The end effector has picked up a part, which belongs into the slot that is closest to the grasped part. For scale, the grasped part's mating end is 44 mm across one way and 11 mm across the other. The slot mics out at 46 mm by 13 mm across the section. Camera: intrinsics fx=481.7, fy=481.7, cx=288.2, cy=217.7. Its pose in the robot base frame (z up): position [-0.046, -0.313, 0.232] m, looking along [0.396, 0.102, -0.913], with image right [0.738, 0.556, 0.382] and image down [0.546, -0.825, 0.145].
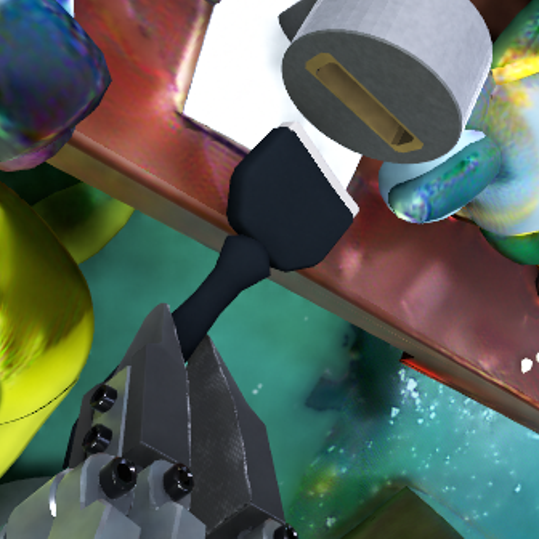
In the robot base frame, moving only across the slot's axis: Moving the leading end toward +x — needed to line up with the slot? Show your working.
Move to the right ≈ 3.3 mm, along [0.90, 0.10, 0.43]
Move away from the viewer ≈ 6.0 mm, along [0.44, -0.21, -0.87]
x: 3.3 × 0.9 + 6.0 × 0.44 = 5.6 mm
Final answer: Yes

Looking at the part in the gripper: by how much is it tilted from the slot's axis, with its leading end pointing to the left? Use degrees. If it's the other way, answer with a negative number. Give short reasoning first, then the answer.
Leading end at (323, 167)
50 mm back along its center line: (228, 275)
If it were straight, that would be at (255, 294)
The difference has a component of 32.6 px to the left
At about 3.18 px/mm, that's 32.6 / 3.18 = 10.3 mm
Its tail end leans asin(10.3 / 50) = 12° that way, so its leading end points to the right
Final answer: -12

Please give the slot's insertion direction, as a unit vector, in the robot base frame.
[0.00, 0.97, -0.23]

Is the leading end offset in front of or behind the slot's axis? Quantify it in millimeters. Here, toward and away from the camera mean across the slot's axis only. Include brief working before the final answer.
Leading end at (323, 167), slot at (365, 106)
Gap along the axis ≈ 33.4 mm
Pushed straight in, it lands at (362, 94)
Its miss has a component of 9.3 px toward the viewer
Scale that way ≈ 1.56 px/mm
Offset = 9.3 / 1.56 = 6.0 mm
Final answer: 6.0 mm in front

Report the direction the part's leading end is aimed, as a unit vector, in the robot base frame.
[0.20, 0.97, -0.16]

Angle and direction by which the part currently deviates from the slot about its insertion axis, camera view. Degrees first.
9° clockwise

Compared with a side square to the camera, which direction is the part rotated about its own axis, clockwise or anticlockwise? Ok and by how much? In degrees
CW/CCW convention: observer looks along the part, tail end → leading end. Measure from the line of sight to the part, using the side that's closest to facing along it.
28 deg clockwise

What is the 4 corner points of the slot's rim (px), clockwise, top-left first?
(312, 72), (333, 60), (416, 140), (393, 146)

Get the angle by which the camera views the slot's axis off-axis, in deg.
56
